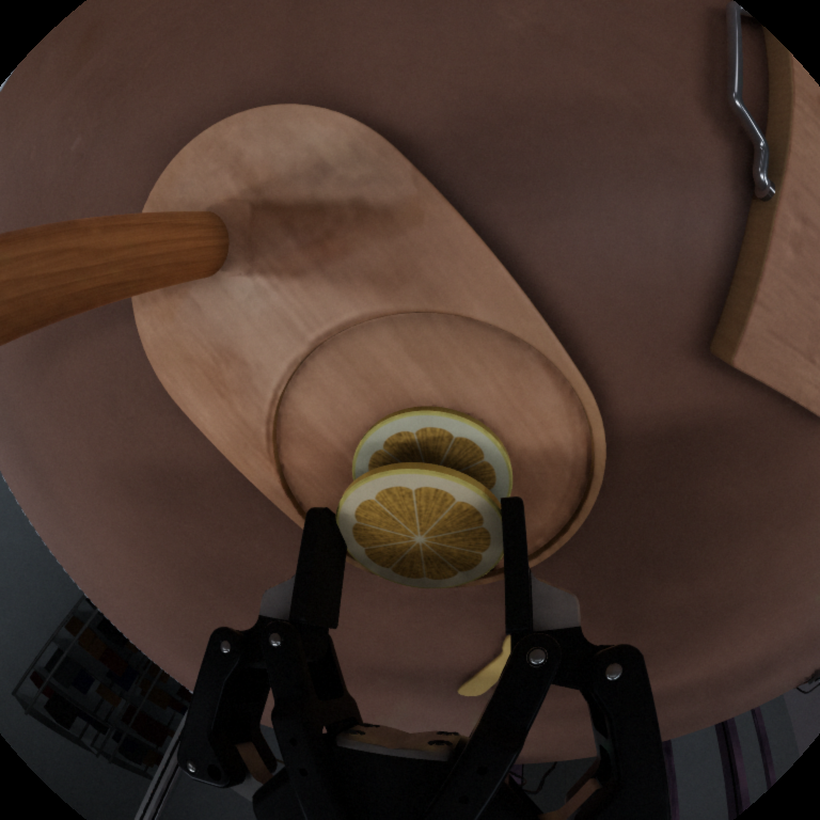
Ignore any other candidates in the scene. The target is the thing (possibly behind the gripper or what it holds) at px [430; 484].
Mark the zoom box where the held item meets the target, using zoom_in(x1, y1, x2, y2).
zoom_in(300, 310, 590, 600)
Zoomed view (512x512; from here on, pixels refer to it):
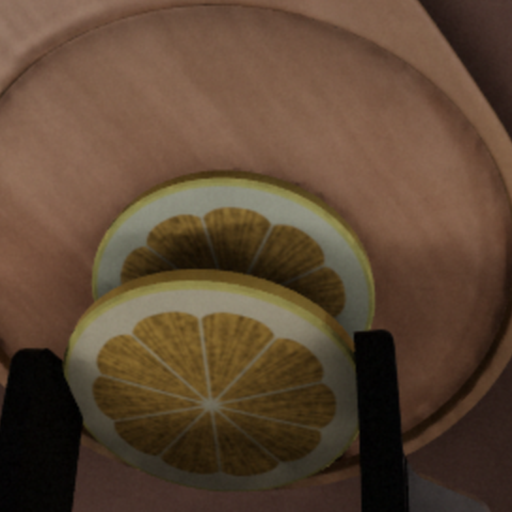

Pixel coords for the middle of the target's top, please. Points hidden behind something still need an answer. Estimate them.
(230, 308)

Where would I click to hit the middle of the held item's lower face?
(214, 389)

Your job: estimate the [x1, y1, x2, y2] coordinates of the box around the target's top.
[92, 181, 375, 406]

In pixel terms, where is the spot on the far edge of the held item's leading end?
(197, 474)

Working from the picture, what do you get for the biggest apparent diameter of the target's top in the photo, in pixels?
285

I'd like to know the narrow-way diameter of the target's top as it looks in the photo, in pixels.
222

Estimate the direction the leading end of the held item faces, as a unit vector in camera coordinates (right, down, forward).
[0.16, -0.46, 0.88]

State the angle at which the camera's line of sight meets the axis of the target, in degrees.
39.1

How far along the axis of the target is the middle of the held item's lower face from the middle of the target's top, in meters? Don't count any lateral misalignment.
0.0146 m

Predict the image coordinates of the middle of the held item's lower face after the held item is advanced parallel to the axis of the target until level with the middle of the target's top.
(223, 340)

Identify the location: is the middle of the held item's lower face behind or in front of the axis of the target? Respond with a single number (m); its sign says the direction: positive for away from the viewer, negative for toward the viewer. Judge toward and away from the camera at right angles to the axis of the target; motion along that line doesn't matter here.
0.0089
